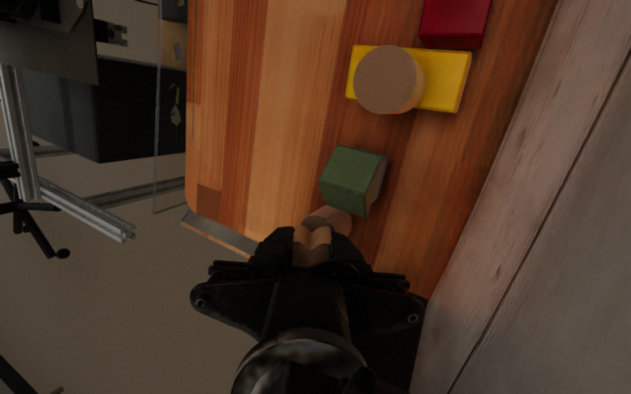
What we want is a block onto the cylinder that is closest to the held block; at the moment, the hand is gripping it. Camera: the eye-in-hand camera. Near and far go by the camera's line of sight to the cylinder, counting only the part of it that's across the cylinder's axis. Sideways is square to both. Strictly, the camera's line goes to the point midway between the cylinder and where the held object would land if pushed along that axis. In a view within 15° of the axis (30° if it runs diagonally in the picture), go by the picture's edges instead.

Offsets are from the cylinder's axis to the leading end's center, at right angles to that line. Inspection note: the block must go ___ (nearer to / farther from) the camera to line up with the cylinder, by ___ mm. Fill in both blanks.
Nearer to, 2.3 mm
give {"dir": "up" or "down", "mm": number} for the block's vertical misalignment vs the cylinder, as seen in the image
{"dir": "down", "mm": 1.3}
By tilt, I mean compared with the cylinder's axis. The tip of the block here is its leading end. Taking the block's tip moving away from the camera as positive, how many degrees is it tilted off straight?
18.5°
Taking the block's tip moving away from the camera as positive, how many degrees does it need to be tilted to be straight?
-18.5°
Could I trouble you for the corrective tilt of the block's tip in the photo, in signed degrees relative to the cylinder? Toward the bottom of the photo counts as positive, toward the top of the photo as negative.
+18.8°
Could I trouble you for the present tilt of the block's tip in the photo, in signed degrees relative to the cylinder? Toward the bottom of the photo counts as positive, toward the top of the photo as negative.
-18.8°
